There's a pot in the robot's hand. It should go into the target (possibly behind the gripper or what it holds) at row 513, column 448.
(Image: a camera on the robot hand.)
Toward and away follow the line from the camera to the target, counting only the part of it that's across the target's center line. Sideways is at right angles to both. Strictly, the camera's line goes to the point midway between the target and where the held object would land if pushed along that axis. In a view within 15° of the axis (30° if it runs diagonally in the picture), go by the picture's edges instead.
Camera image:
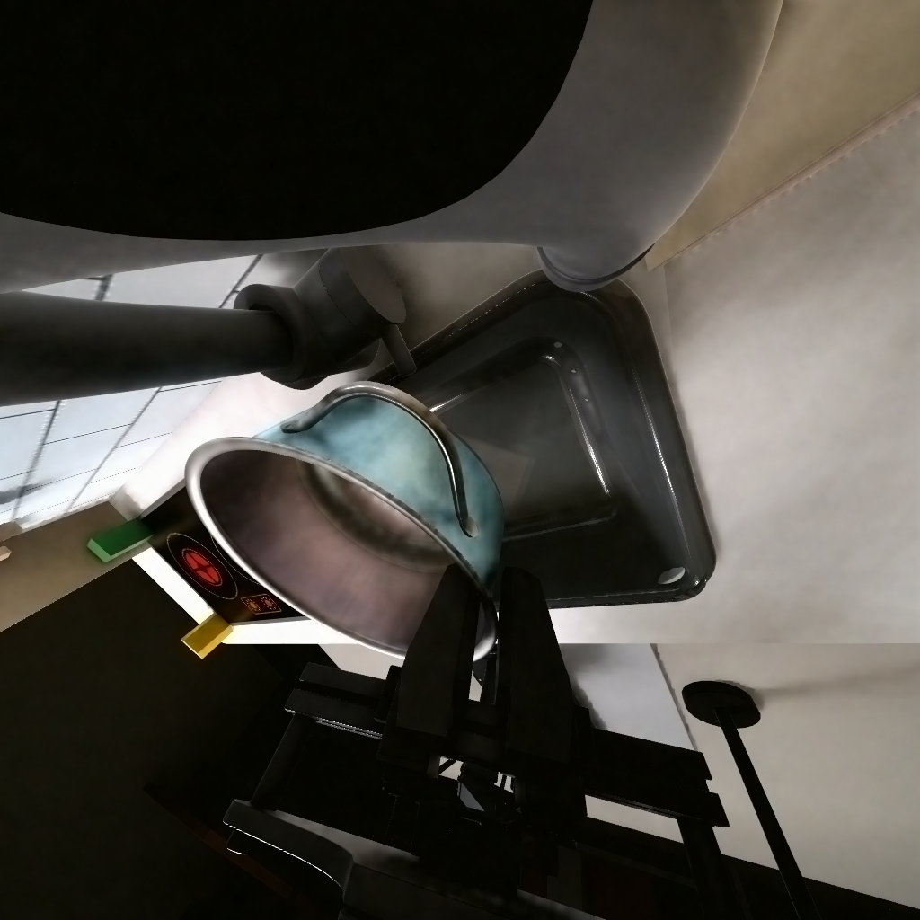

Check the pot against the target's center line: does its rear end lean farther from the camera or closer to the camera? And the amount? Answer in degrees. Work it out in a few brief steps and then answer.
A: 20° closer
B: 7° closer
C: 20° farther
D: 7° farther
If it were straight, the pot would be seen about 44° from end-on
It's seen about 51° from end-on
Its rear end leans 51 - 44 = 7° farther from the camera, so its leading end points closer to the camera
=> D
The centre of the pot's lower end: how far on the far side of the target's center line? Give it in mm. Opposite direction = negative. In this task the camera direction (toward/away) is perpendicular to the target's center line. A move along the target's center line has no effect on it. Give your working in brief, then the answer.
Leading end at (401, 490), target at (448, 513)
Gap along the axis ≈ 22.3 mm
Pushed straight in, it lands at (420, 470)
Its miss has a component of 17.8 px closer to the camera
Scale that way ≈ 1.27 px/mm
Offset = 17.8 / 1.27 = 14.0 mm
=> -14.0
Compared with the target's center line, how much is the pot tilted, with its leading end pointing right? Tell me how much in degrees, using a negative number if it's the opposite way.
-5
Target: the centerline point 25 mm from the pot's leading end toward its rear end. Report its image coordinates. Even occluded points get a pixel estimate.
(375, 525)
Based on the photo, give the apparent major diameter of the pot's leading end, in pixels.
187
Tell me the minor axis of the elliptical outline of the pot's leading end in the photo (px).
121
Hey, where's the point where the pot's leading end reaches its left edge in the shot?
(323, 439)
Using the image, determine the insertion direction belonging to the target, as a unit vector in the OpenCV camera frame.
[0.31, -0.42, 0.85]
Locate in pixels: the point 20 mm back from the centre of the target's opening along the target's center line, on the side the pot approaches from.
(435, 534)
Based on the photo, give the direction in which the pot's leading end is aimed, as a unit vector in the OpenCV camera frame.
[0.30, -0.56, 0.77]
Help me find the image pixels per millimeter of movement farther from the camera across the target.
1.2
